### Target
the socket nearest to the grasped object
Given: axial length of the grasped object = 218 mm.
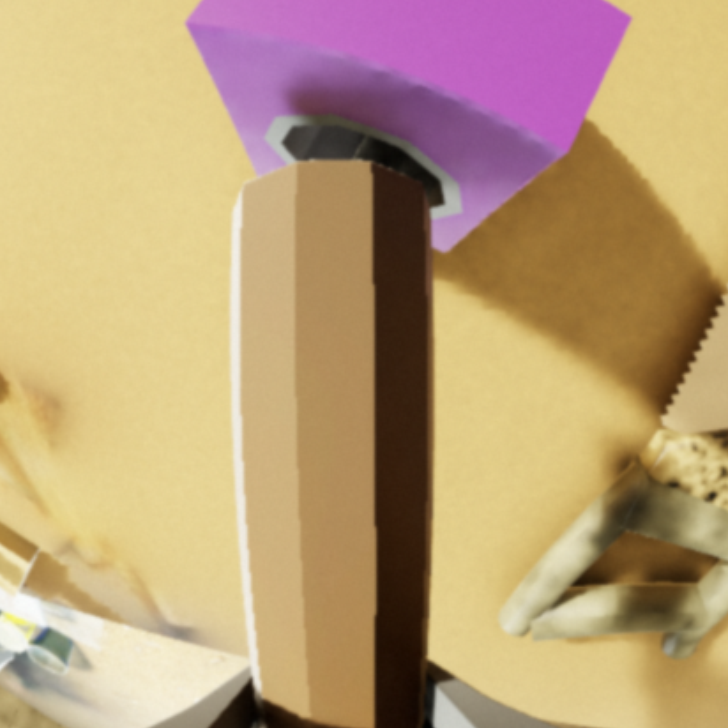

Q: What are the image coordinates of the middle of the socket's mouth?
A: [363, 169]
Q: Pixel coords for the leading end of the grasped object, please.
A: [332, 203]
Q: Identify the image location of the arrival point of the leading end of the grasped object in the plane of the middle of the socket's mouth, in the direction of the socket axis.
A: [364, 142]
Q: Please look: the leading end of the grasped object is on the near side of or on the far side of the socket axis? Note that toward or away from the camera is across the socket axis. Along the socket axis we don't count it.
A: Near side
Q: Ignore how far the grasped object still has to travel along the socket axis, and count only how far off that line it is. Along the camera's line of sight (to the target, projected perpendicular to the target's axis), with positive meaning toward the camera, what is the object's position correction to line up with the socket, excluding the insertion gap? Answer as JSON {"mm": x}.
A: {"mm": -13.9}
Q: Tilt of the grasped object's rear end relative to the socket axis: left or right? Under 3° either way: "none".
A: Right
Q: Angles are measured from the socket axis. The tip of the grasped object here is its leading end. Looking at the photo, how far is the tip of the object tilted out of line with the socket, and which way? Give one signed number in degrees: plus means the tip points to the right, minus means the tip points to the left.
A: -22°
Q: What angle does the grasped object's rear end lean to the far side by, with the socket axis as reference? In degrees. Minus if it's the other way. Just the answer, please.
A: -12
